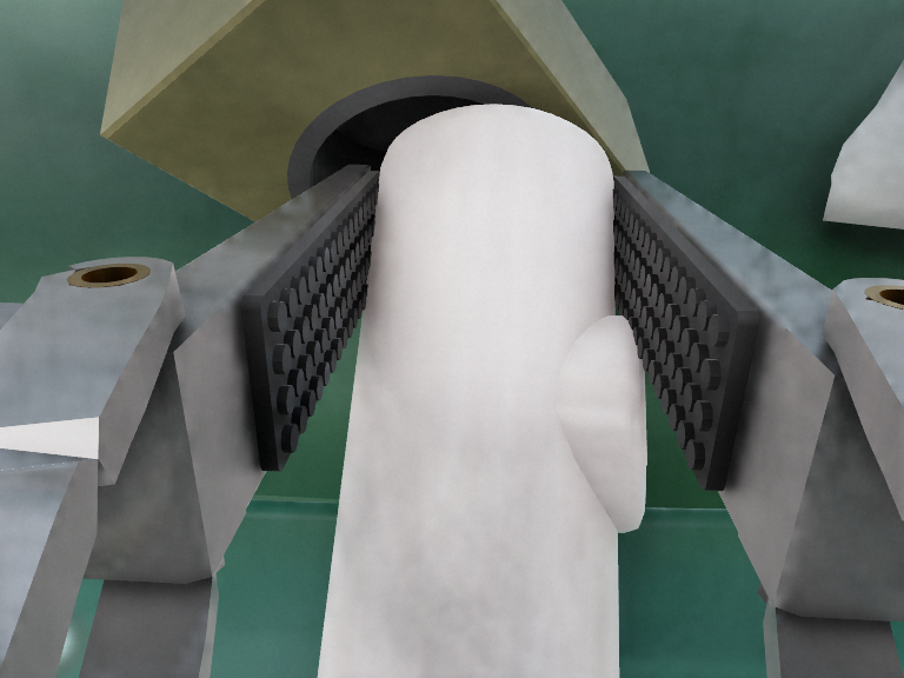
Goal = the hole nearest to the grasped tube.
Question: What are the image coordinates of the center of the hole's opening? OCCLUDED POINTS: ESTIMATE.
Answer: (424, 183)
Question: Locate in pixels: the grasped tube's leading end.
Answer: (495, 172)
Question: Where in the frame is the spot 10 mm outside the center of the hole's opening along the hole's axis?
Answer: (429, 222)
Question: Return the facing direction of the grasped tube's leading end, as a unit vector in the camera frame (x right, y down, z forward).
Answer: [0.07, -0.94, 0.33]
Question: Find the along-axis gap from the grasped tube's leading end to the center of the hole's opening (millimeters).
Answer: 4.4 mm
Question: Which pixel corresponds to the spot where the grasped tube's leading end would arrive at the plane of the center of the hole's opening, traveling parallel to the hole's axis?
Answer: (492, 155)
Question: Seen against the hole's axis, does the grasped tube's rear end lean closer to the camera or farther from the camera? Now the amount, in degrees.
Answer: farther, 7 degrees
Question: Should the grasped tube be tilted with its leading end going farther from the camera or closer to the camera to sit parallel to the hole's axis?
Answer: farther
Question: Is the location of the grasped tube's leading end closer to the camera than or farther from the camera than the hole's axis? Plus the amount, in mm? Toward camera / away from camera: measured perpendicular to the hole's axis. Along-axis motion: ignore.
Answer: closer, 5.2 mm
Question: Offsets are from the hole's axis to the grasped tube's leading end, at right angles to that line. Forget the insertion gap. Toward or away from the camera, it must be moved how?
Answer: Away from the camera
